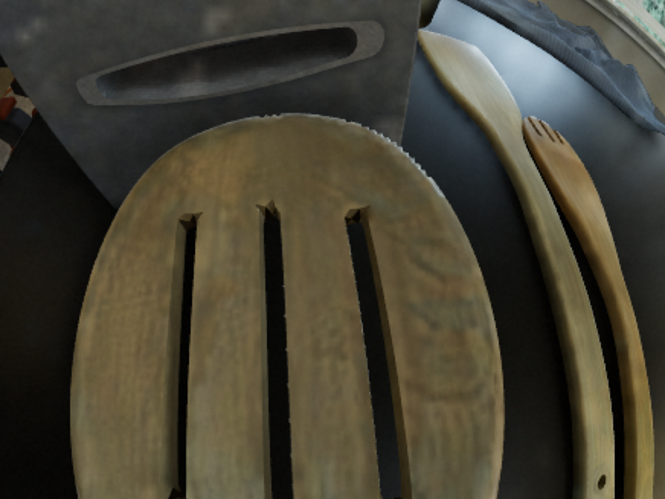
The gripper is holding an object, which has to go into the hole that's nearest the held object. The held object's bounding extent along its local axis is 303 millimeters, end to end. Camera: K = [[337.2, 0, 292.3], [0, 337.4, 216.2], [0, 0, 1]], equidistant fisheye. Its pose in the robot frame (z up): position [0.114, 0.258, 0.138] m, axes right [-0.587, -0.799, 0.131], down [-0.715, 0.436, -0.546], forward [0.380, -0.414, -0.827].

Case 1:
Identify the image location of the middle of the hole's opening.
(218, 69)
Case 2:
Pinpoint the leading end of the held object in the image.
(268, 118)
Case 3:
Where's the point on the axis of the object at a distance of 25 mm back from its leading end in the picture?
(265, 218)
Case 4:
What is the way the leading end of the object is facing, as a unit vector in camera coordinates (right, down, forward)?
[-0.02, -0.82, 0.57]
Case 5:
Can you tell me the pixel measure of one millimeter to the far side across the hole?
3.9
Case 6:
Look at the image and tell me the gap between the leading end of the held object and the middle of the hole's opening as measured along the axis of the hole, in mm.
8.4
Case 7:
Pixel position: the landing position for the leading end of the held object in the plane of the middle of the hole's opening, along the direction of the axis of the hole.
(269, 95)
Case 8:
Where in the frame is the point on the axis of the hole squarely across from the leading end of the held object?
(212, 91)
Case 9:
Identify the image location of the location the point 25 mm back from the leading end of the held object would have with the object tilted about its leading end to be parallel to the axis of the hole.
(267, 220)
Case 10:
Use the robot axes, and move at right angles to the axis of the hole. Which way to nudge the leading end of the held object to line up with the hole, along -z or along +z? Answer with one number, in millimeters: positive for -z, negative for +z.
-6.3
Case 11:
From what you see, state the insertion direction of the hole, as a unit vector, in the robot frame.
[0.83, -0.56, 0.00]
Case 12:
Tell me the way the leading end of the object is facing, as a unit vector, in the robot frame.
[0.82, -0.58, -0.03]
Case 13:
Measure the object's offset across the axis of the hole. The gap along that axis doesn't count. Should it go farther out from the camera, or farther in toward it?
Farther in toward the camera, 5.6 mm.
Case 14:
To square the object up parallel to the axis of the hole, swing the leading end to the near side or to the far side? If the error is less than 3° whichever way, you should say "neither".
neither
